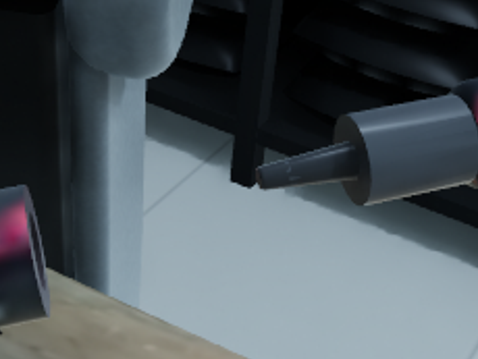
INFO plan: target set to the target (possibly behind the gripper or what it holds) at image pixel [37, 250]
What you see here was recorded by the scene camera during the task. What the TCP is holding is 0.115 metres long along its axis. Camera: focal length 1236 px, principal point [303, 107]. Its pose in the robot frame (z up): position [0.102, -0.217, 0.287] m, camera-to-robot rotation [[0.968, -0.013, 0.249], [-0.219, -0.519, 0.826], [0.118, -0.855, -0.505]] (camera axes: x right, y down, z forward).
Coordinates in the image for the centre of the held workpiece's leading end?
[258, 179]
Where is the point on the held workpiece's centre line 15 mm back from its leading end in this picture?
[370, 156]
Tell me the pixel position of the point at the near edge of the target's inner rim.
[33, 252]
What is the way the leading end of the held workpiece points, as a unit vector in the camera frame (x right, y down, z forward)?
[-0.93, 0.17, -0.33]
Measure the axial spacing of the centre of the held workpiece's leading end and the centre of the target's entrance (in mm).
26.8
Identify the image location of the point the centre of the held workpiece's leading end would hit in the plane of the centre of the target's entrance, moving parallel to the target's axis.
[36, 222]
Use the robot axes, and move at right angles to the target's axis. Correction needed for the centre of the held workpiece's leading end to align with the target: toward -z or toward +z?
+z
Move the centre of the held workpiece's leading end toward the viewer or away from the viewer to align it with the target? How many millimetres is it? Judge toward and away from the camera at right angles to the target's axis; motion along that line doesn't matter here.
Hard to tell from this view: probably between 16.0 mm toward and 4.0 mm toward. I'd look again from closer, or from another side.
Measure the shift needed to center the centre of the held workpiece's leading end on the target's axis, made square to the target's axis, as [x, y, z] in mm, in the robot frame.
[-0.2, -6.8, 1.0]
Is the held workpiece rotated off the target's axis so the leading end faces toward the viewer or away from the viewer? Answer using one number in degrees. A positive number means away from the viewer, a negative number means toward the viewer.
-11.0
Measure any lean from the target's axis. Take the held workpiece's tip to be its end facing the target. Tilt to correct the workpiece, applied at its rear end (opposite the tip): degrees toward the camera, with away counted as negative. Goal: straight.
11.0°
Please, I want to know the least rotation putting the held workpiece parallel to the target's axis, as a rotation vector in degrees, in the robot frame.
[2, -6, -9]
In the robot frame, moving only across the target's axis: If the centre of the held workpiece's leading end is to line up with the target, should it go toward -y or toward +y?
-y
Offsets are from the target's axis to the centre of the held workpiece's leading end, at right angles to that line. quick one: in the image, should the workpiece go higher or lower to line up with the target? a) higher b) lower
b
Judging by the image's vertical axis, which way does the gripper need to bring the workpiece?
Down
